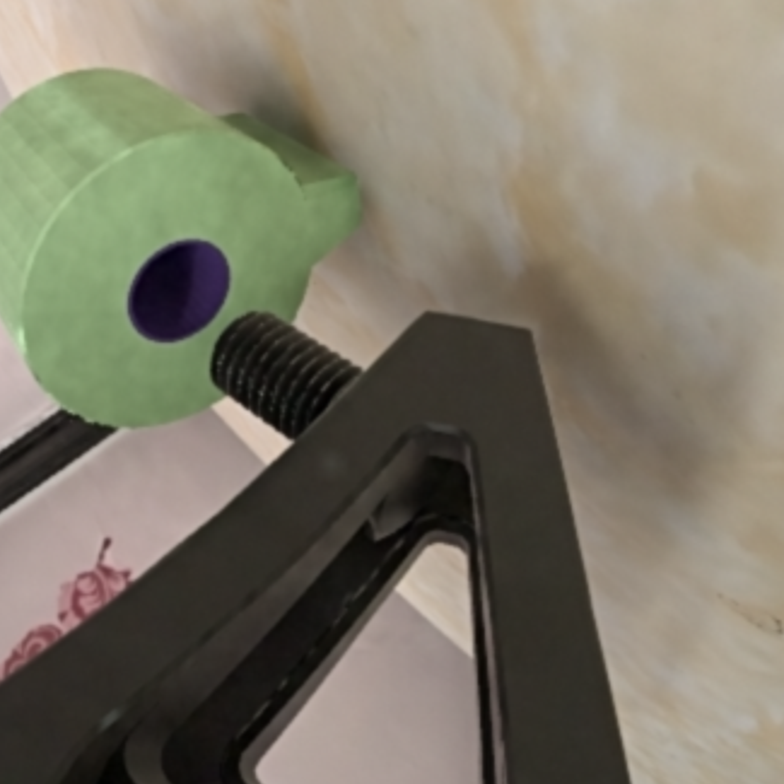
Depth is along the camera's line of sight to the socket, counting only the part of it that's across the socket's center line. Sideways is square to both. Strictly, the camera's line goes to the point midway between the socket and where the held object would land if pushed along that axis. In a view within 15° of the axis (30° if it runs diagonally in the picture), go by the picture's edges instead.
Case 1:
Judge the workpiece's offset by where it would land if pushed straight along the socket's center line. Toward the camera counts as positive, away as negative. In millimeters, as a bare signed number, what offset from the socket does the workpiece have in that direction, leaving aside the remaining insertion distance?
-4.8
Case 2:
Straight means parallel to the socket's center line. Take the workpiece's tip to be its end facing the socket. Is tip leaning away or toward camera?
toward
